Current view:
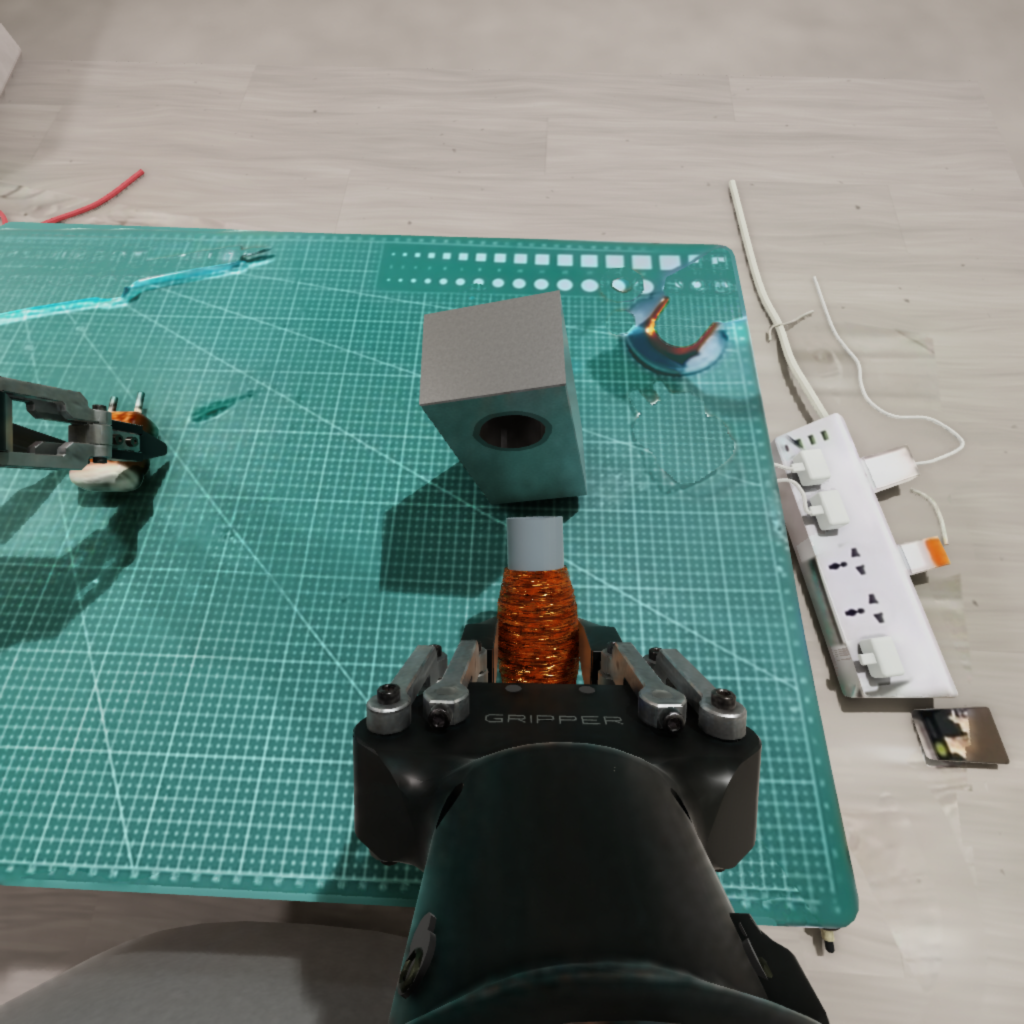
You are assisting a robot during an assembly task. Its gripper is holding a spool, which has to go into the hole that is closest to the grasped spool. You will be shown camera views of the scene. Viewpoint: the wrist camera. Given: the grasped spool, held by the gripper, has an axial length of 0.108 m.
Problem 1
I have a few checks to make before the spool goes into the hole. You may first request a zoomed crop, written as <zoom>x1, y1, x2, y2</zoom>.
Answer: <zoom>260, 260, 710, 710</zoom>
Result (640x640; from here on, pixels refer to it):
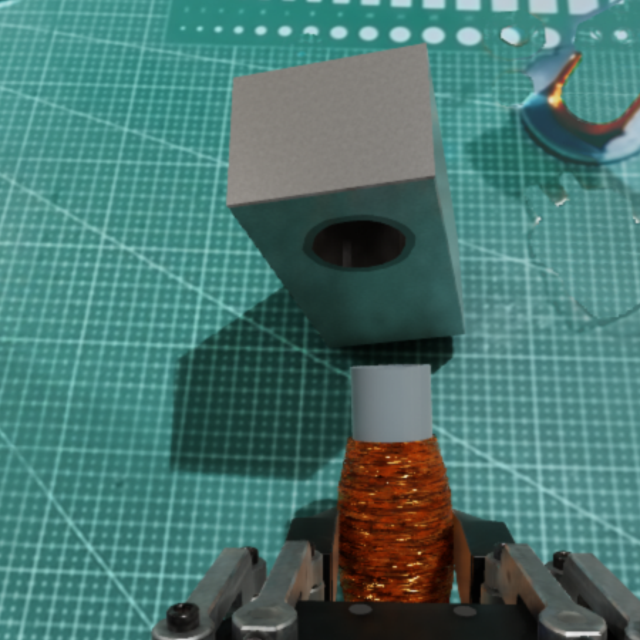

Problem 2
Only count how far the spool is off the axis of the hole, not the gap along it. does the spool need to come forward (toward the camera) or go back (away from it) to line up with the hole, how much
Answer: forward, 9.6 mm

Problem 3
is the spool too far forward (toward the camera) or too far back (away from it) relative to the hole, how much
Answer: too far back, 9.6 mm

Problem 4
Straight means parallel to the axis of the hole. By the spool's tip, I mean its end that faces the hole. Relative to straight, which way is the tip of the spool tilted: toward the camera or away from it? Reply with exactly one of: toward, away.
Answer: toward

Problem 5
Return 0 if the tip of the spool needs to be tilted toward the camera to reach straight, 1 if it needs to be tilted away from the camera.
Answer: 1

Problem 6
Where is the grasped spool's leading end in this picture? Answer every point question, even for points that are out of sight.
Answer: [390, 365]

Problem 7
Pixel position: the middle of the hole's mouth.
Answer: [359, 245]

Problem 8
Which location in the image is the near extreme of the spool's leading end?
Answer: [391, 367]

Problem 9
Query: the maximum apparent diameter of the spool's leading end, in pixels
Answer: 80 px

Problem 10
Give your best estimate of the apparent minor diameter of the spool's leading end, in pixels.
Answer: 3 px

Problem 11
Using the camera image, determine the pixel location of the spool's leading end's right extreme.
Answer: [430, 364]

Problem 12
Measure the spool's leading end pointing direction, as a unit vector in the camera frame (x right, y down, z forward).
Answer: [-0.03, -1.00, -0.02]

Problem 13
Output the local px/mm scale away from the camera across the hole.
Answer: 1.6

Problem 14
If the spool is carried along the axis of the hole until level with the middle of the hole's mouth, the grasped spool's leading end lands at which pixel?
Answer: [386, 259]

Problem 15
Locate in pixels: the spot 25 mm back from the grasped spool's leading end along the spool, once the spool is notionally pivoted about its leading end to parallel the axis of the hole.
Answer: [393, 445]

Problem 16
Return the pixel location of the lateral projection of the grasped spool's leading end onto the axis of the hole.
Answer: [361, 355]
